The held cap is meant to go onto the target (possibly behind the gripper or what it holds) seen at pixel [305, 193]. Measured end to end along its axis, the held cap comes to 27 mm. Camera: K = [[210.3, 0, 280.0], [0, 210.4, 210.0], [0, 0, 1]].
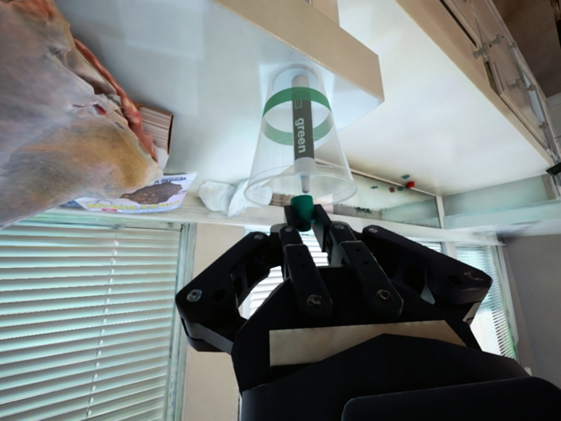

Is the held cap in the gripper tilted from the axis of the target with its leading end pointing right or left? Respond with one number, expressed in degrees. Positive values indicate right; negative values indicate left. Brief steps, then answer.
Leading end at [301, 198]
20 mm back along its center line: [303, 222]
If it were straight, that would be at [302, 222]
The difference has a component of 1.5 px right
At about 1.27 px/mm, that's 1.5 / 1.27 = 1.2 mm
Its rear end leans asin(1.2 / 20) = 3° that way, so its leading end points left
Final answer: -3
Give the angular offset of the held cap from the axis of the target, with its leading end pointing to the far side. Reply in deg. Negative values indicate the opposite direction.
4
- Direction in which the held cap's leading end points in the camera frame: [-0.07, -0.95, 0.30]
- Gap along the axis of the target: 3.1 mm
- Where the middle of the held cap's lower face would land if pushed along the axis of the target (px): [301, 194]
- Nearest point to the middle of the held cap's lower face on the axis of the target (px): [306, 197]
